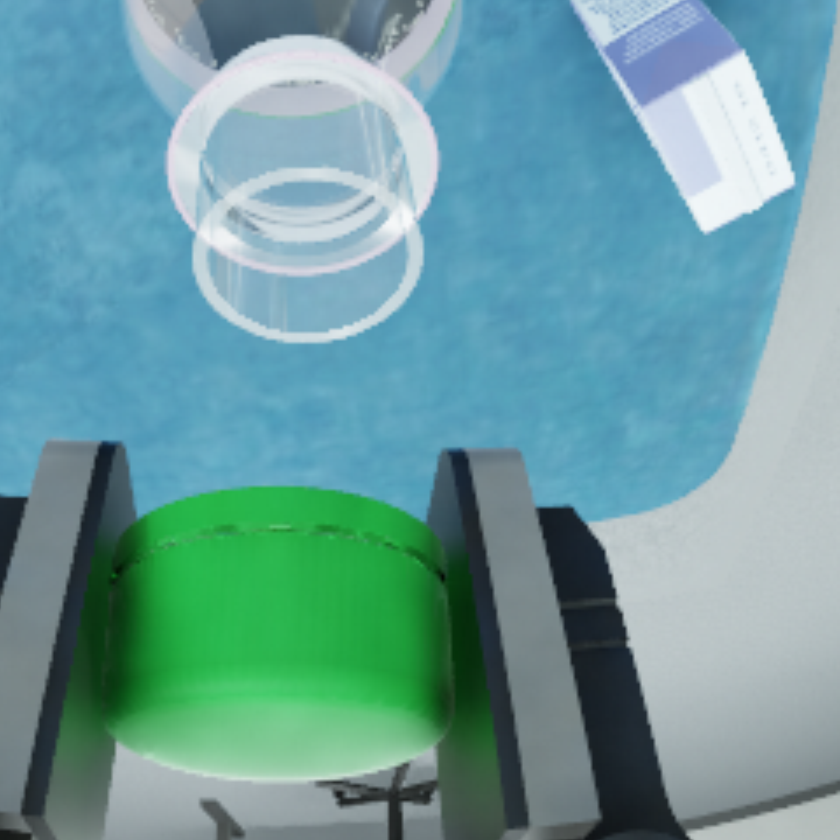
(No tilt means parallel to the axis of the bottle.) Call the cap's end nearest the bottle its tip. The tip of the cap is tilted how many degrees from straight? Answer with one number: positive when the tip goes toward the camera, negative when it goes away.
+3°
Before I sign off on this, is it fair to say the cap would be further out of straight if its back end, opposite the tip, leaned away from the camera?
Yes
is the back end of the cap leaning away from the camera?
yes
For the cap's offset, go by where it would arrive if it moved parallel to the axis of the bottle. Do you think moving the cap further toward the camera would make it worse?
No
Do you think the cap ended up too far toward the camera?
No
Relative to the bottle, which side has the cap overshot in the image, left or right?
Left
